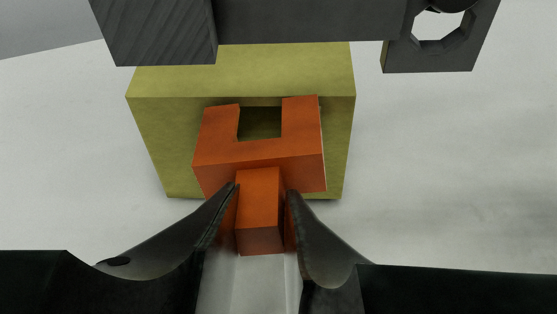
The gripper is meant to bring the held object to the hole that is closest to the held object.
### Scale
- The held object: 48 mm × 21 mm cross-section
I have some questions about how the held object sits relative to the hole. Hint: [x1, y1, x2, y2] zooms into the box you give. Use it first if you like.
[100, 0, 410, 310]
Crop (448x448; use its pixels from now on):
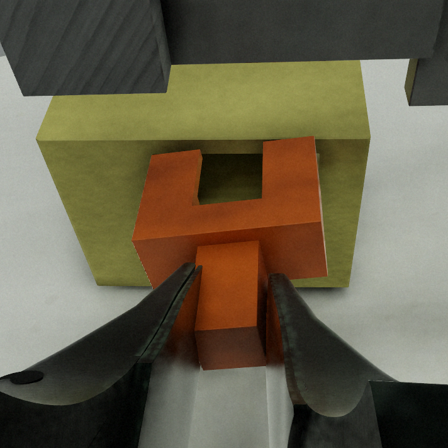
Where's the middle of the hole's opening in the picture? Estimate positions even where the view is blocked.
[237, 181]
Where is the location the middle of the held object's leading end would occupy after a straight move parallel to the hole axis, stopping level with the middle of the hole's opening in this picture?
[238, 159]
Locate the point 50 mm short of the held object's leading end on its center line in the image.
[229, 305]
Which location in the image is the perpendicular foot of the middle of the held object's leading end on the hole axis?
[236, 195]
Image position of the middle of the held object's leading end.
[237, 172]
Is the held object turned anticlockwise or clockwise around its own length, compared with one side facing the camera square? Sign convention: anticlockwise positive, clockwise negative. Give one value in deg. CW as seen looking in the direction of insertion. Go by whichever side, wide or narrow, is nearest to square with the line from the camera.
13
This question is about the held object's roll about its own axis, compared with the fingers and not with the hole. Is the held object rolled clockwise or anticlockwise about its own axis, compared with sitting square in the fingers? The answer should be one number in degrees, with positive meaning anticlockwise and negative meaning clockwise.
10
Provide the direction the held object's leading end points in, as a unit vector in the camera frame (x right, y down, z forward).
[0.02, -0.70, 0.71]
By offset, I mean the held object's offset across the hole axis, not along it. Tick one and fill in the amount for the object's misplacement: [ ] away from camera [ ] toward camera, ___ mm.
Toward camera, 9.9 mm
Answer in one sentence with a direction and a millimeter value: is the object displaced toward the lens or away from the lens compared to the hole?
It is displaced 9.9 mm toward the lens.
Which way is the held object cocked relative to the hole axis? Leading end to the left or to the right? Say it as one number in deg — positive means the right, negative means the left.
0
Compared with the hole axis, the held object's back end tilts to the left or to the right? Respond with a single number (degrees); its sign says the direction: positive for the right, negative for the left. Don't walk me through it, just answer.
0
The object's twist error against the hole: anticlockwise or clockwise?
The twist error is anticlockwise.
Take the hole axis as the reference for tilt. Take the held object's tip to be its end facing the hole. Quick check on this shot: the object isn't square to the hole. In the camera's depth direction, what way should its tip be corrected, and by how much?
Toward the camera, 5°
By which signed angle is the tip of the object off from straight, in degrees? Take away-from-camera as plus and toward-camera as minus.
+5°
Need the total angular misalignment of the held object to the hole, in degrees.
5 degrees
